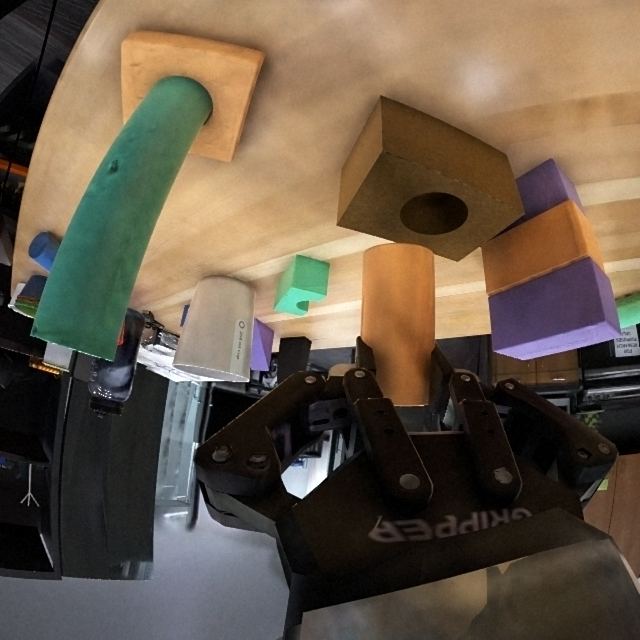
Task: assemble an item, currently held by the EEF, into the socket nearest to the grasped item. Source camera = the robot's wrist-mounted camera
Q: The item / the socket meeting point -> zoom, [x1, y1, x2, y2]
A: [230, 160, 550, 480]
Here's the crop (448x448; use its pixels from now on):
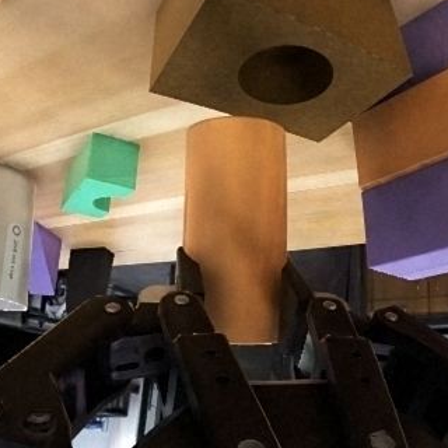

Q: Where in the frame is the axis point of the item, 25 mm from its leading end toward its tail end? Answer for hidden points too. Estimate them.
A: (235, 198)

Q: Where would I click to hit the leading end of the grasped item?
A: (235, 133)

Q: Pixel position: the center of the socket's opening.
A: (285, 77)

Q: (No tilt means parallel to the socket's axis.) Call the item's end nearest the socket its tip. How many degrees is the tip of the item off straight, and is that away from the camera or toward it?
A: 12°, toward the camera

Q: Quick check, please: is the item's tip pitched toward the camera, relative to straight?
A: Yes

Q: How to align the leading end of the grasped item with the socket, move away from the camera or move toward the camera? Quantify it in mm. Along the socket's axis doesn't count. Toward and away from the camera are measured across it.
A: toward, 1.2 mm

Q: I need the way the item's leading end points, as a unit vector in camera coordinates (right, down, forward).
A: [0.06, -0.99, 0.13]

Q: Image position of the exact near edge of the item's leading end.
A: (231, 115)

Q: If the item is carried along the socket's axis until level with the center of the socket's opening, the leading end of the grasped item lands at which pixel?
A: (234, 80)

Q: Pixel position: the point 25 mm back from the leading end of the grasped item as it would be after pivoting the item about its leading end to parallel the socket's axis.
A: (235, 194)
